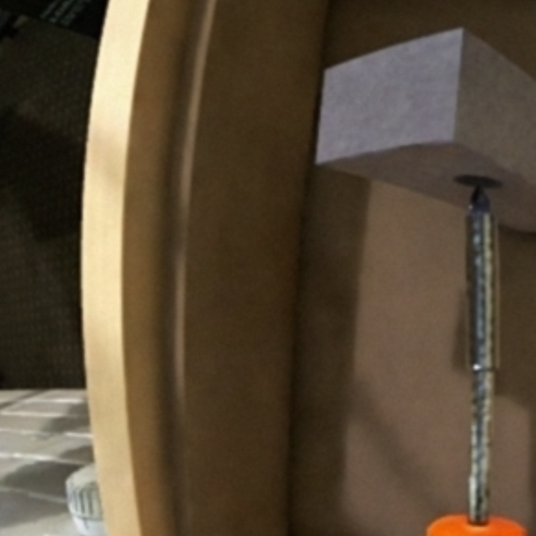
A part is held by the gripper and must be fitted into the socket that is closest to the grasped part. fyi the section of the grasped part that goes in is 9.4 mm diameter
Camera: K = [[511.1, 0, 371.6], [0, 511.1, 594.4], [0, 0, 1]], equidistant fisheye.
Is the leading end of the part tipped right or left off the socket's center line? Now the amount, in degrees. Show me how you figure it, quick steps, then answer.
Leading end at [479, 185]
50 mm back along its center line: [482, 342]
If it were straight, that would be at [461, 341]
The difference has a component of 20.2 px right
At about 3.43 px/mm, that's 20.2 / 3.43 = 5.9 mm
Its tail end leans asin(5.9 / 50) = 7° that way, so its leading end points left
So: Left, 7°

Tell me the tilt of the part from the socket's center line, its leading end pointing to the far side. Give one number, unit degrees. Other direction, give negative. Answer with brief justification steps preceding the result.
If it were straight, the part would be seen about 76° from end-on
It's seen about 66° from end-on
Its tail end leans 76 - 66 = 10° to the near side, so its leading end points to the far side
So: 10

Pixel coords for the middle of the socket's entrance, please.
[478, 182]

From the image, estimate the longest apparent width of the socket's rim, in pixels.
52 px

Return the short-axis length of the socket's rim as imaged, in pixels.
12 px

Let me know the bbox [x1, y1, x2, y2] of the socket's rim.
[452, 175, 504, 188]

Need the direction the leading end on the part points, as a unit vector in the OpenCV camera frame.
[-0.01, -0.93, -0.37]

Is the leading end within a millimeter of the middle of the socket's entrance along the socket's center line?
Yes

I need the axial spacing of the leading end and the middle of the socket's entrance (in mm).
0.3 mm

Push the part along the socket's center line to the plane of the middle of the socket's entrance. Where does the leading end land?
[479, 184]
